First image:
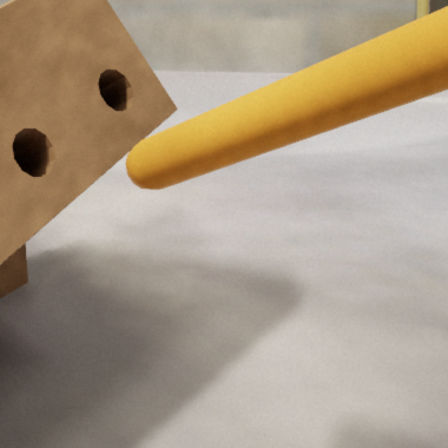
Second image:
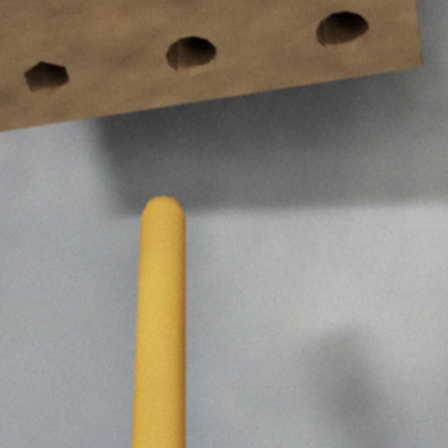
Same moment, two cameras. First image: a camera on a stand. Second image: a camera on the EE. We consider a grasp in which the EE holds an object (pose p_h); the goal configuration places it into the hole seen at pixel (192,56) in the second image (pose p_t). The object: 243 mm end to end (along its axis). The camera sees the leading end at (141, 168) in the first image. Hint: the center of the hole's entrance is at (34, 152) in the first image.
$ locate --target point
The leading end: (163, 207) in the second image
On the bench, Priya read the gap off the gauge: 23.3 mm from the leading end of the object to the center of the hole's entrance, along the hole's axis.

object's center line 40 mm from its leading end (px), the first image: (432, 54)
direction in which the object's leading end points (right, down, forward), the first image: [-0.60, 0.34, 0.72]
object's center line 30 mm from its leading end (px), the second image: (160, 381)
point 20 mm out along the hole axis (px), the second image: (193, 150)
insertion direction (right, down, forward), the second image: [0.02, -0.75, 0.66]
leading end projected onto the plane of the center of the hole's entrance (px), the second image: (164, 97)
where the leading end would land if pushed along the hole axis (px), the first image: (37, 214)
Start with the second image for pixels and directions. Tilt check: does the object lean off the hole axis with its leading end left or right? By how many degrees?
right, 1°
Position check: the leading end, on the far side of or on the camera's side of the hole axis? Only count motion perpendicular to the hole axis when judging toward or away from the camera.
far side
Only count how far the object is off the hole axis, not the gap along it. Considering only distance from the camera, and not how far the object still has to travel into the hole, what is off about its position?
It is too far from the camera
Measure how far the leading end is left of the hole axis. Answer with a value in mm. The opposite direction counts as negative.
+4
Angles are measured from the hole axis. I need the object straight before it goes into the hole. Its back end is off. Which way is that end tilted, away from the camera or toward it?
Away from the camera.
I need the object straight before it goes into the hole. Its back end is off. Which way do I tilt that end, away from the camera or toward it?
Toward the camera.
